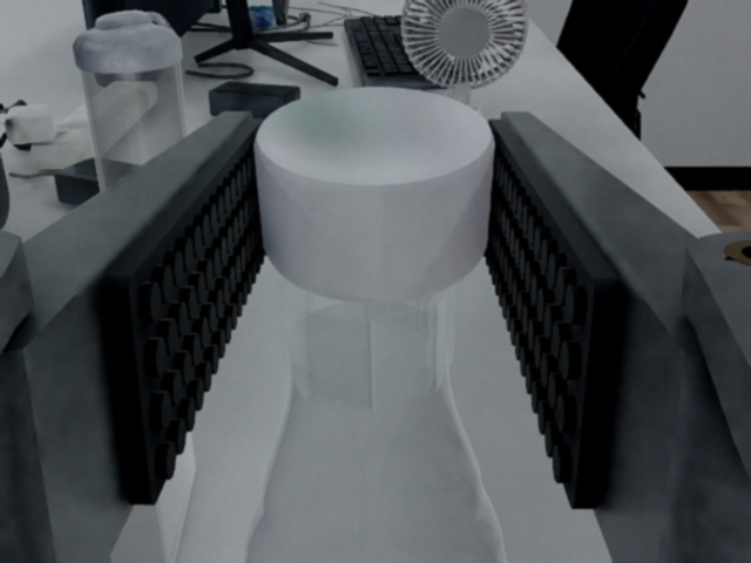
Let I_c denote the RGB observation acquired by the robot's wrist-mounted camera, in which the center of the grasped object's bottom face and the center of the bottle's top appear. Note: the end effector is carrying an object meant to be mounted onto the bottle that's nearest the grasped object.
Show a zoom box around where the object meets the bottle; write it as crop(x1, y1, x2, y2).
crop(200, 90, 520, 410)
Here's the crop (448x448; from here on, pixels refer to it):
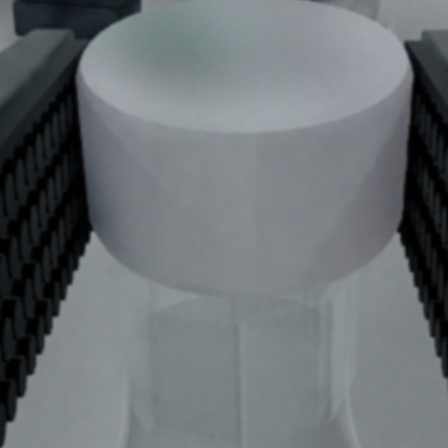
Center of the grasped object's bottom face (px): (245, 216)
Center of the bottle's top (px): (231, 262)
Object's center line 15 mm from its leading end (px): (244, 88)
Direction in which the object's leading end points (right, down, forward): [0.01, 0.83, 0.56]
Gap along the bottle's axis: 6 mm
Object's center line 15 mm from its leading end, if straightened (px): (244, 81)
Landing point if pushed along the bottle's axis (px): (246, 269)

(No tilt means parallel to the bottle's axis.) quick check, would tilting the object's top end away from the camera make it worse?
no

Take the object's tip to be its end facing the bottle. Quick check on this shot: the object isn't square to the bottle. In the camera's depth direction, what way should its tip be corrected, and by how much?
Toward the camera, 7°

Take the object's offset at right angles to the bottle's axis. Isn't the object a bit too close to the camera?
Yes

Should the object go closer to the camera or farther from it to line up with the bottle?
Farther
